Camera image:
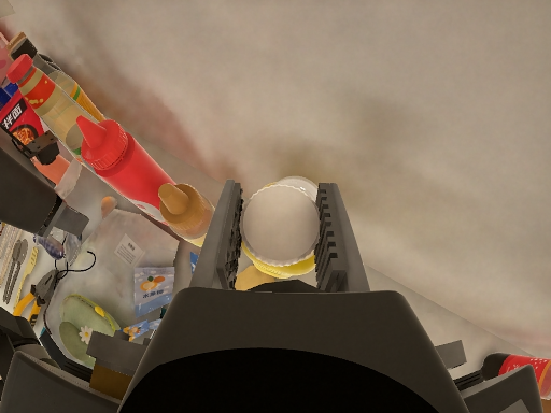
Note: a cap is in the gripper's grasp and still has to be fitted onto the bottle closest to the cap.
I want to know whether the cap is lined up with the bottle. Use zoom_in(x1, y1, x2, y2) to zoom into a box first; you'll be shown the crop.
zoom_in(170, 110, 380, 320)
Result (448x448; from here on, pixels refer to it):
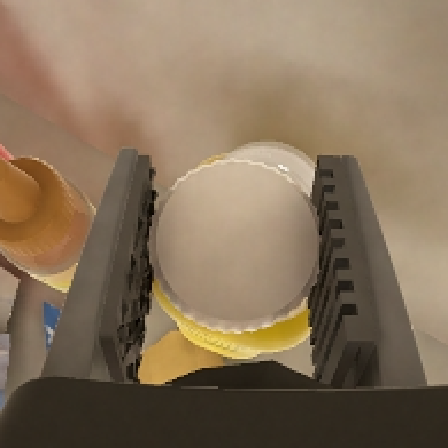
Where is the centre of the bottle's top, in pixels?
x=269, y=195
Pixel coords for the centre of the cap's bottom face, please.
x=234, y=255
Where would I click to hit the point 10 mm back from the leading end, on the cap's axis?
x=236, y=246
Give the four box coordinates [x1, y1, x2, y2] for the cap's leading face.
[156, 182, 311, 333]
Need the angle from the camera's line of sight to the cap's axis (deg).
10.2 deg
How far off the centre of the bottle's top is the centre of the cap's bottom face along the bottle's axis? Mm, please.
4.4 mm
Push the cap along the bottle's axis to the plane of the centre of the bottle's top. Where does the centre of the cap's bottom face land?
x=233, y=260
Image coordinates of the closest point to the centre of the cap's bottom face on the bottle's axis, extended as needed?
x=271, y=188
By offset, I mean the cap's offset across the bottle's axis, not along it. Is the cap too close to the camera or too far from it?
Too close
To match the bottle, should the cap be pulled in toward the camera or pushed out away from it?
Pushed out
